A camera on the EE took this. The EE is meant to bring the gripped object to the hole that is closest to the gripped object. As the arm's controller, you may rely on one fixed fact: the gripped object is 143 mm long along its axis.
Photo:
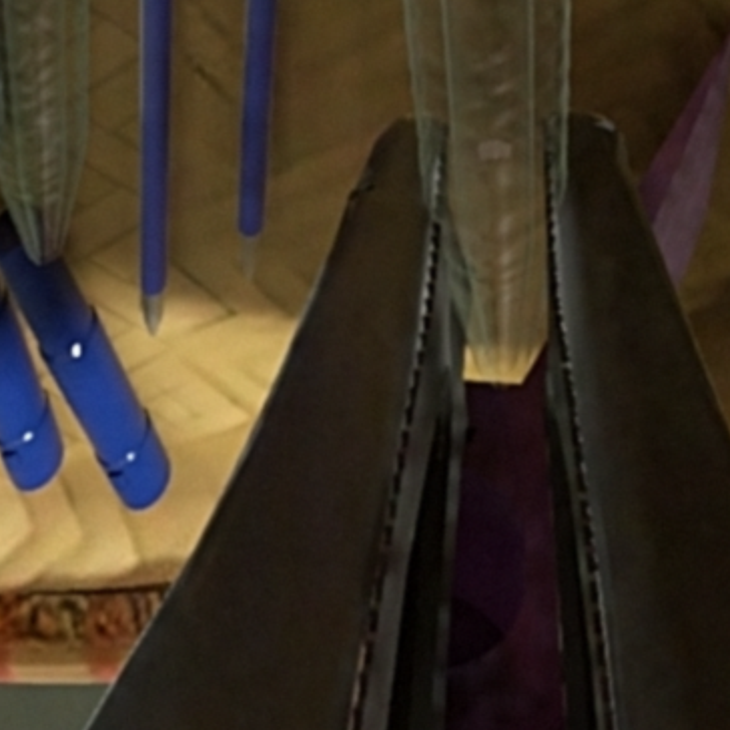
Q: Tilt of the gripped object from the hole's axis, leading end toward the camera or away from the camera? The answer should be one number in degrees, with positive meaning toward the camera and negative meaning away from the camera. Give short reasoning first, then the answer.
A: If it were straight, the gripped object would be seen about 27° from end-on
It's seen about 28° from end-on
Its back end leans 28 - 27 = 1° away from the camera, so its leading end points toward the camera
=> 1
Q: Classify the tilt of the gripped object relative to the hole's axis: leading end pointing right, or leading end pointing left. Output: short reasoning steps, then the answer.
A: Leading end at (502, 358)
30 mm back along its center line: (493, 76)
If it were straight, that would be at (519, 86)
The difference has a component of 27.0 px left
At about 15.91 px/mm, that's 27.0 / 15.91 = 1.7 mm
Its back end leans asin(1.7 / 30) = 3° that way, so its leading end points right
=> Right
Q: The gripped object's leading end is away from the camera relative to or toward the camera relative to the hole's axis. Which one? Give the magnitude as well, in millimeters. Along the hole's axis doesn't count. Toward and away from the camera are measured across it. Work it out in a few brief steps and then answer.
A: Leading end at (502, 358), hole at (451, 561)
Gap along the axis ≈ 7.0 mm
Pushed straight in, it lands at (499, 410)
Its miss has a component of 153.7 px away from the camera
Scale that way ≈ 16.77 px/mm
Offset = 153.7 / 16.77 = 9.2 mm
=> Away, 9.2 mm
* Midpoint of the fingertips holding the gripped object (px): (499, 173)
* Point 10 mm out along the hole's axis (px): (453, 486)
